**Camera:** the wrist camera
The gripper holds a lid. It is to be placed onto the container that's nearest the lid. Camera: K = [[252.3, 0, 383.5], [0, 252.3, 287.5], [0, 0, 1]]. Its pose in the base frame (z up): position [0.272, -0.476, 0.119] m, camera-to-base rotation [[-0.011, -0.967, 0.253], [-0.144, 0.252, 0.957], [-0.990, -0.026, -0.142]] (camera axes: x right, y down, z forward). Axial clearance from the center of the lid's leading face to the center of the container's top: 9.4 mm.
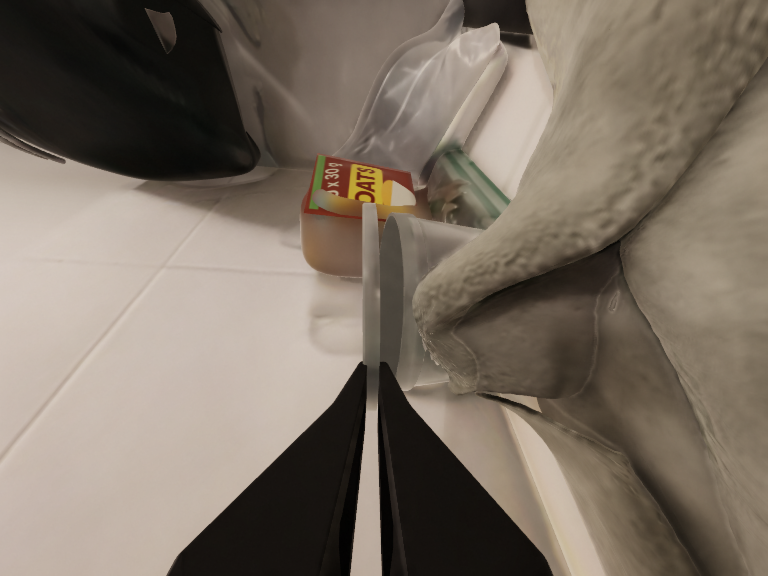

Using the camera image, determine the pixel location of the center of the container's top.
[385, 300]
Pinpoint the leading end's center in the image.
[373, 304]
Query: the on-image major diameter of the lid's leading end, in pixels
209
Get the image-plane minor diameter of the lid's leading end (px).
10
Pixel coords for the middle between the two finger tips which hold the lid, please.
[373, 373]
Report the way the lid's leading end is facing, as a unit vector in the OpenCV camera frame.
[1.00, 0.00, 0.09]
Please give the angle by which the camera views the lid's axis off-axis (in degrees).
87
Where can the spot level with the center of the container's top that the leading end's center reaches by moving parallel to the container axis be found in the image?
[388, 304]
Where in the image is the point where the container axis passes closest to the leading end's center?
[371, 299]
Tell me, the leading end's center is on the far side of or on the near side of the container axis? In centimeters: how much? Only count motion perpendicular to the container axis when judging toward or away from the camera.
Can't tell exactly from this view: somewhere between 2.20 cm to the near side and 0.30 cm to the near side. I'd look again from closer, or from another side.
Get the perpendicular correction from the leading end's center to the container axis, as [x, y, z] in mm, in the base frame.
[5.4, 11.5, 0.0]
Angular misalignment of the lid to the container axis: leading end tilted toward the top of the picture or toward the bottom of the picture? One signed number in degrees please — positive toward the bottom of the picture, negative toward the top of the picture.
-1
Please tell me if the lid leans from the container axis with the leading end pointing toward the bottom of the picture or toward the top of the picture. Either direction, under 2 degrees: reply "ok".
ok
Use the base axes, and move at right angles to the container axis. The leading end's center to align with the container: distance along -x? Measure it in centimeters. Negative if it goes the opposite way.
-0.54
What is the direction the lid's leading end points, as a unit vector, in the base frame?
[0.01, -0.06, -1.00]
